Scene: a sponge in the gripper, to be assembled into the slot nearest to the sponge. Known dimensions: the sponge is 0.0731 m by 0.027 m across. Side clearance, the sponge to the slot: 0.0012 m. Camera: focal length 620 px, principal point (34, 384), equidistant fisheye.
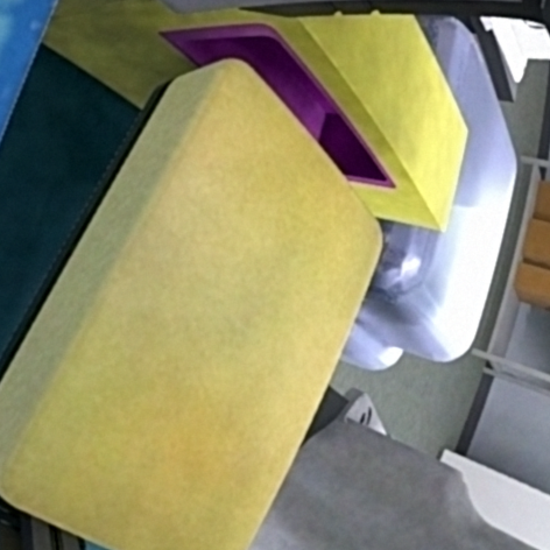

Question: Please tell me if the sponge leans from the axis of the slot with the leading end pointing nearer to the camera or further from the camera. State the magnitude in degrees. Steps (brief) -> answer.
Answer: If it were straight, the sponge would be seen about 70° from end-on
It's seen about 56° from end-on
Its tail end leans 70 - 56 = 14° nearer to the camera, so its leading end points further from the camera
So: further, 14°

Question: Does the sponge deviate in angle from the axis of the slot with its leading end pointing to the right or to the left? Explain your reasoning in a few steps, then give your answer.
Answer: Leading end at (286, 152)
50 mm back along its center line: (212, 309)
If it were straight, that would be at (228, 325)
The difference has a component of 19.4 px to the left
At about 3.97 px/mm, that's 19.4 / 3.97 = 4.9 mm
Its tail end leans asin(4.9 / 50) = 6° that way, so its leading end points to the right
So: right

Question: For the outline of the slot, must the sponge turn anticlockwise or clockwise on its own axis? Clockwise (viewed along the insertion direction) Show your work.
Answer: Across its leading end, its midline runs from (205, 66) to (348, 226)
Matched to the slot, that would run from (230, 61) to (326, 224)
So it's rolled about 14° anticlockwise
So: clockwise
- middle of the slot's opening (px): (296, 115)
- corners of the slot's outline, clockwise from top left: (173, 41), (273, 34), (389, 182), (309, 170)
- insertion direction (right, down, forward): [0.34, -0.93, -0.13]
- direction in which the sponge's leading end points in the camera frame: [0.48, -0.87, 0.07]
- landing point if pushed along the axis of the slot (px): (297, 116)
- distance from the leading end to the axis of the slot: 0.2 mm
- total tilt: 15°
